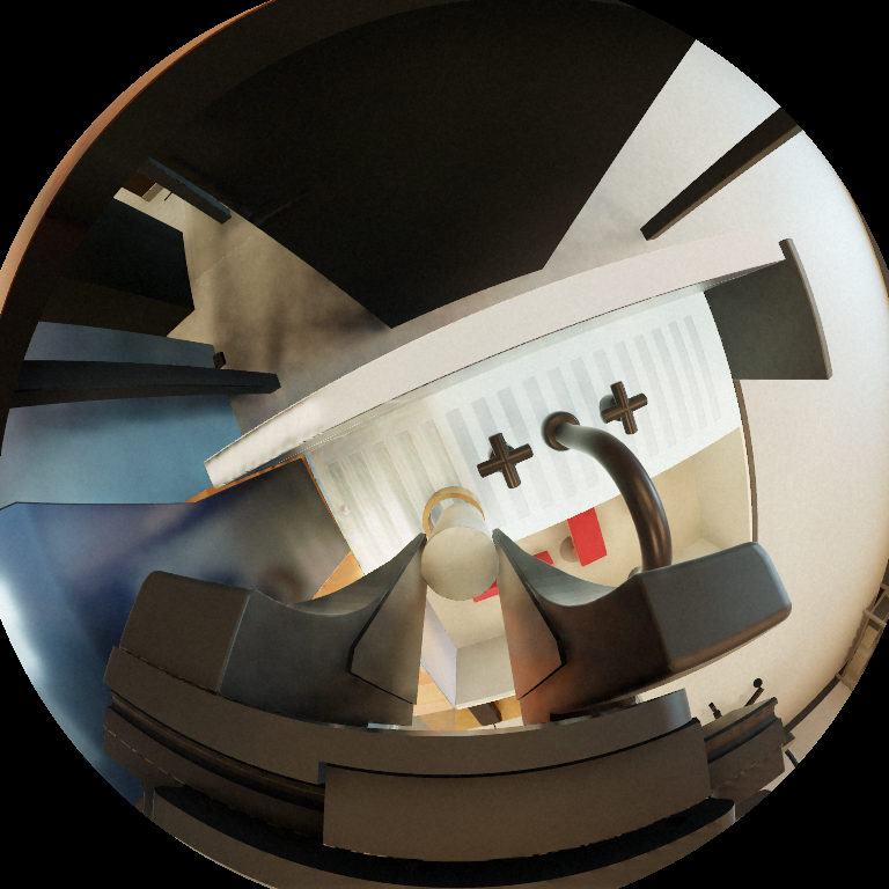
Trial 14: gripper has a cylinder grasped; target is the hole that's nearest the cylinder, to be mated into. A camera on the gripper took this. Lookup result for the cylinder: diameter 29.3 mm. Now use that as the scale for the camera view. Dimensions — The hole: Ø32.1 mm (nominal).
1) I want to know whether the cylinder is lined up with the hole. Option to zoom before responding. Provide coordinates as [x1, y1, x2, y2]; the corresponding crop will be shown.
[360, 440, 560, 640]
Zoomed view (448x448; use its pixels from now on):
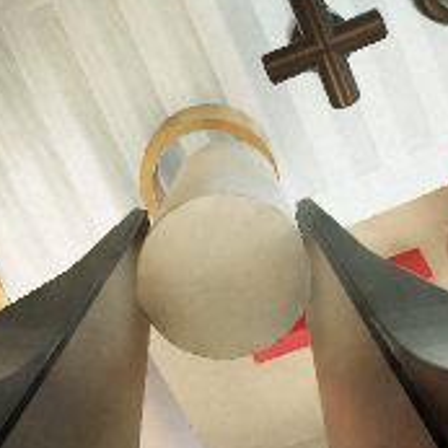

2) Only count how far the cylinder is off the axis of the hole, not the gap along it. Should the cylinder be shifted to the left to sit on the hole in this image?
Yes

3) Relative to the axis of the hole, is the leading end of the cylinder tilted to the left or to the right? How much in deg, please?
1° right

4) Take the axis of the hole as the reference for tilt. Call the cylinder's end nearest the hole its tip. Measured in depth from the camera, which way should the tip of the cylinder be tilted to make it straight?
Toward the camera

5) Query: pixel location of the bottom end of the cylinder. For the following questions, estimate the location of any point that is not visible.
(226, 191)

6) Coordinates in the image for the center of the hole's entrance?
(209, 184)

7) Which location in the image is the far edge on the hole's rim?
(208, 235)

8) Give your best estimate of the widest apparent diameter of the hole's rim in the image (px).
113

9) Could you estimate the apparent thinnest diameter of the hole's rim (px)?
104

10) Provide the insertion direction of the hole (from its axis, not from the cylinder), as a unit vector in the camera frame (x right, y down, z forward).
[0.05, -0.14, 0.99]

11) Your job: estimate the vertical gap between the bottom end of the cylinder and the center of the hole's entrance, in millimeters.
4.4

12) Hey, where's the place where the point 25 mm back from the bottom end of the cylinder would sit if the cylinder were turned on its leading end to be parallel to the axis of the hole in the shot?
(226, 228)

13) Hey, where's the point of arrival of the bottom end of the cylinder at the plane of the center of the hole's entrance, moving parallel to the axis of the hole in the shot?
(226, 185)
